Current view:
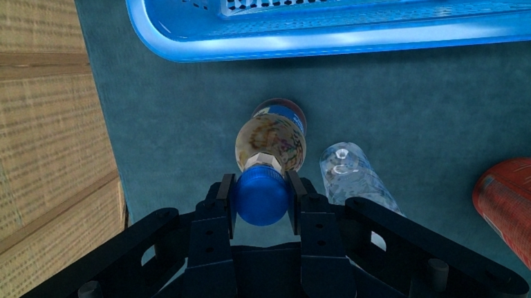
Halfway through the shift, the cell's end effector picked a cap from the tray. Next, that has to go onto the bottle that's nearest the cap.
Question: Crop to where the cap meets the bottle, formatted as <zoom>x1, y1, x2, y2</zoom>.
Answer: <zoom>220, 140, 320, 240</zoom>
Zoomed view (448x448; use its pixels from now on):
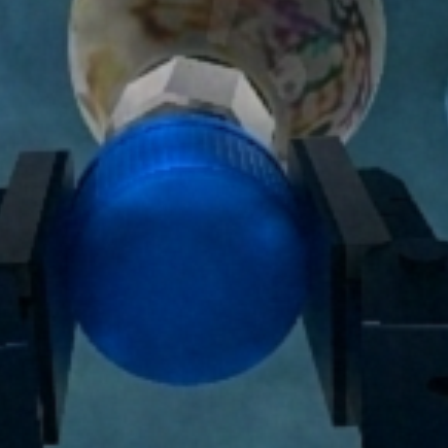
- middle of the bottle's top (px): (180, 172)
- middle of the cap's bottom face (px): (183, 221)
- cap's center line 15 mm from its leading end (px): (188, 270)
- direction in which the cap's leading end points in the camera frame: [-0.06, -0.24, 0.97]
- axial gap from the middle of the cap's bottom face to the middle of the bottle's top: 11 mm
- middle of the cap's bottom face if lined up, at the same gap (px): (167, 208)
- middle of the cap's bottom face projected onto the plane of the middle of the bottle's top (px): (194, 184)

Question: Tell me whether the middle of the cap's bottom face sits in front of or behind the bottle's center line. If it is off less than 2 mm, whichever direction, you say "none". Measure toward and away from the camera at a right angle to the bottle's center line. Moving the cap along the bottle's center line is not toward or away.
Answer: none

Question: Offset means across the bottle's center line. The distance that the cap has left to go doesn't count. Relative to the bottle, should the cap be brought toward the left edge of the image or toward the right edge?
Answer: It should be brought toward the left edge.

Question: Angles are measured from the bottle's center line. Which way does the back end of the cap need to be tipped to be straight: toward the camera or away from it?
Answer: The back end needs to be tipped away from the camera.

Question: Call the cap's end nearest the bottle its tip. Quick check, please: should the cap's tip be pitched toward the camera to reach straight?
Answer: Yes

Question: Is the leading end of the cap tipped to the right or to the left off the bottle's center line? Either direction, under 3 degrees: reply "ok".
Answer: left
